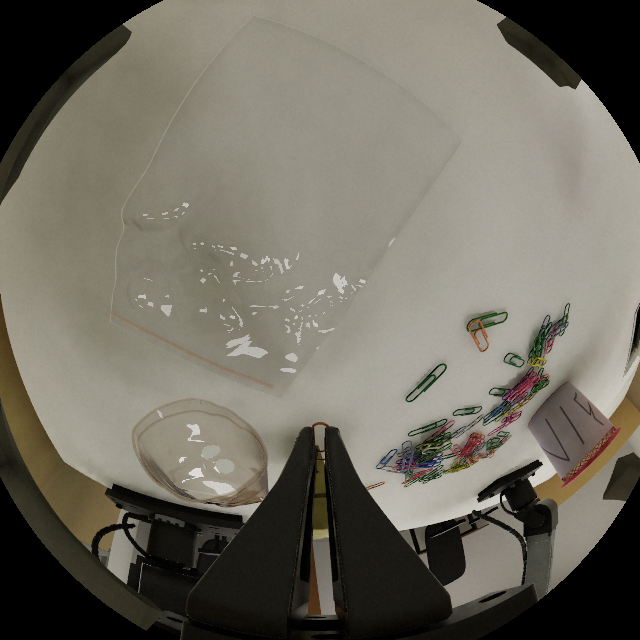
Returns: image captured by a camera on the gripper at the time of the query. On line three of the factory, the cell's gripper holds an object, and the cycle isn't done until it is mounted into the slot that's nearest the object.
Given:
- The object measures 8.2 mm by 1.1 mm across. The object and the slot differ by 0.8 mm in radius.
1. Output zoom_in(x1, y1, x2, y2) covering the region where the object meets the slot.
zoom_in(260, 400, 370, 510)
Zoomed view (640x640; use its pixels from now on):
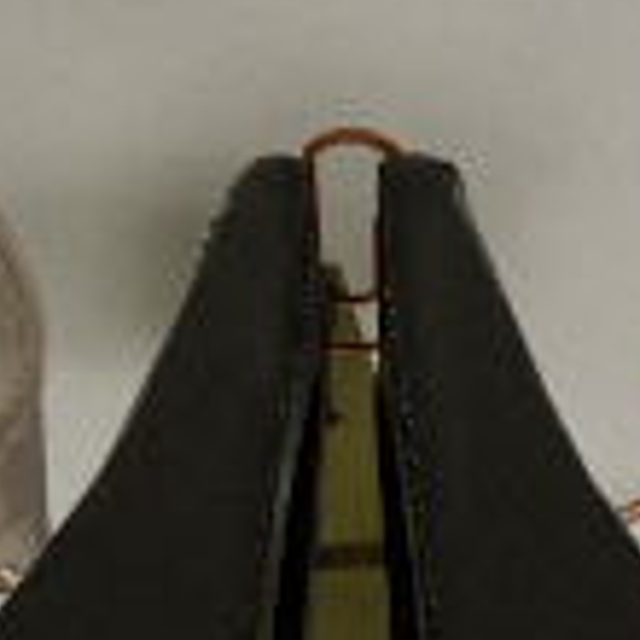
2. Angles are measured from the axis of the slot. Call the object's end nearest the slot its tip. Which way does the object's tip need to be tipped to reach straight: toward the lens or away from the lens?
Toward the lens, by 2°.
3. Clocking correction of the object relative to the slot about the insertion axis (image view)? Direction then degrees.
CCW 10 deg
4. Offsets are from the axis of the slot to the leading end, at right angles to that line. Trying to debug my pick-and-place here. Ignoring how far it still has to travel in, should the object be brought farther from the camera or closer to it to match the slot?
Closer
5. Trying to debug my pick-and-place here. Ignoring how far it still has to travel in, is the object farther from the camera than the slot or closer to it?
Farther
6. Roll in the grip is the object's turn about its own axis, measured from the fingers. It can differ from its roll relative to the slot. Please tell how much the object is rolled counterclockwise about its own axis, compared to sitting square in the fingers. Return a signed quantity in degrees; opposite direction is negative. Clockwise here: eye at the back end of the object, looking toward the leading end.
-4
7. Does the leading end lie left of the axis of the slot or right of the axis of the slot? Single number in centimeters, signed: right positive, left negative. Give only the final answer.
-0.4
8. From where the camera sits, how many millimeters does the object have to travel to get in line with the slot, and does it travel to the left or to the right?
4 mm, to the right
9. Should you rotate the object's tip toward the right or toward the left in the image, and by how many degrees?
Toward the left, 7°
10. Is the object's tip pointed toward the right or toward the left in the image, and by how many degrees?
Toward the right, 7°
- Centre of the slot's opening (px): [335, 556]
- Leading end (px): [350, 351]
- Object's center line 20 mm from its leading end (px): [347, 223]
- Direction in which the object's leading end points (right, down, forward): [0.01, 0.87, 0.49]
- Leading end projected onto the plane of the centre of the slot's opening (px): [313, 502]
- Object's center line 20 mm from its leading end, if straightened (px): [381, 221]
